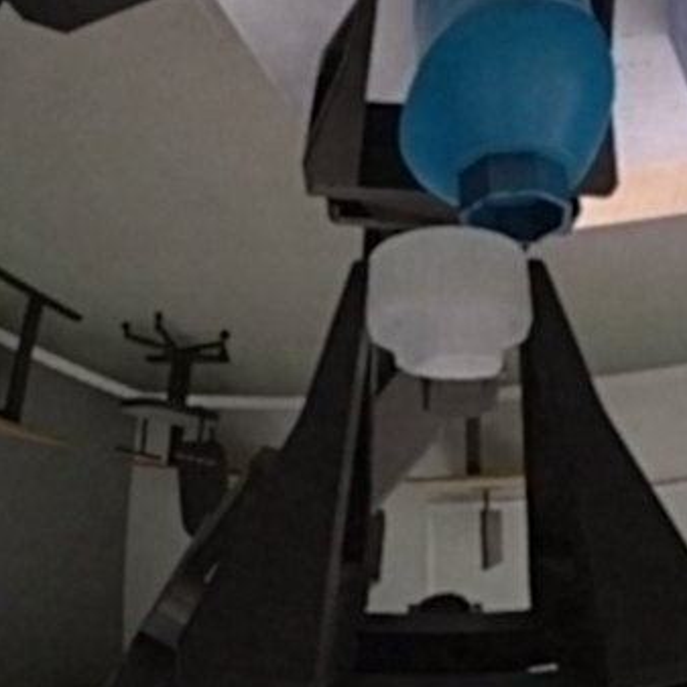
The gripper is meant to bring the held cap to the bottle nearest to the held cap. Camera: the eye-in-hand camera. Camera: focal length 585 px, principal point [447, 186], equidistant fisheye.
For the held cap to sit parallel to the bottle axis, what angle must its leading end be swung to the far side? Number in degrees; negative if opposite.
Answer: -1.5
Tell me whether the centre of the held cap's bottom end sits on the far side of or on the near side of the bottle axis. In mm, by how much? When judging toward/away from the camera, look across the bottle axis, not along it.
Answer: Near side, 8.0 mm
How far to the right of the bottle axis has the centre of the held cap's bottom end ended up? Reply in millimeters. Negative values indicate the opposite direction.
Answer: -14.8
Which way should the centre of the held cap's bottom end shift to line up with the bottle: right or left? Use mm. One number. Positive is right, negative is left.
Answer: 14.8
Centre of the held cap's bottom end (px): [448, 266]
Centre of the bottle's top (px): [515, 221]
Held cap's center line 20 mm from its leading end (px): [449, 361]
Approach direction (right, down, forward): [-0.02, -0.84, 0.54]
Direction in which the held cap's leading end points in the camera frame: [-0.01, -0.83, 0.56]
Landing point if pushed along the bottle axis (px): [447, 206]
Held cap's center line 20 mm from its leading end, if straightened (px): [450, 362]
